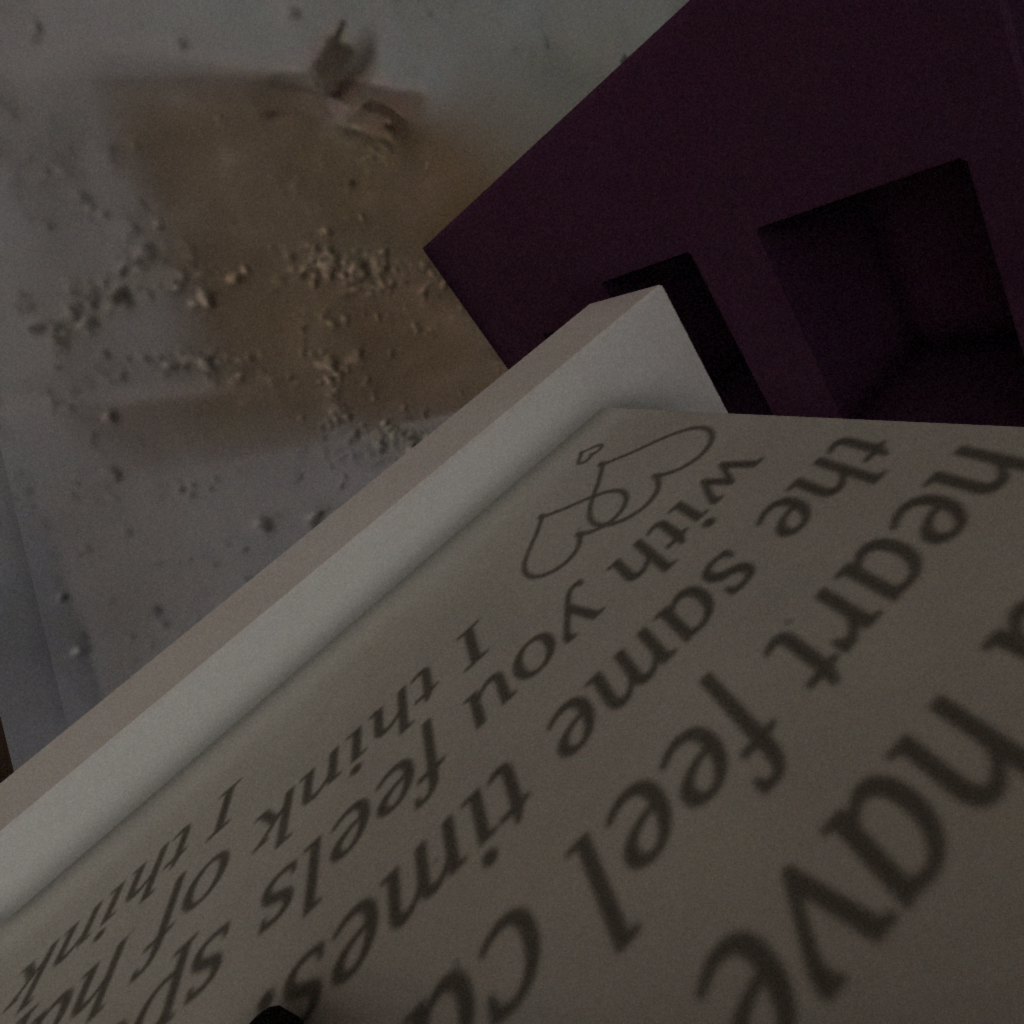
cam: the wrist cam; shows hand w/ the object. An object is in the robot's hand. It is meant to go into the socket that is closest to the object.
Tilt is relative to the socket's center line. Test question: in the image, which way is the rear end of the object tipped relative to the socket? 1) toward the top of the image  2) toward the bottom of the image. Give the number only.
1

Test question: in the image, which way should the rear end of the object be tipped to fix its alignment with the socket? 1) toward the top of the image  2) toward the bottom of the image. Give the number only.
2

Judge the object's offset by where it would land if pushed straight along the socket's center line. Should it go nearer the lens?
Yes
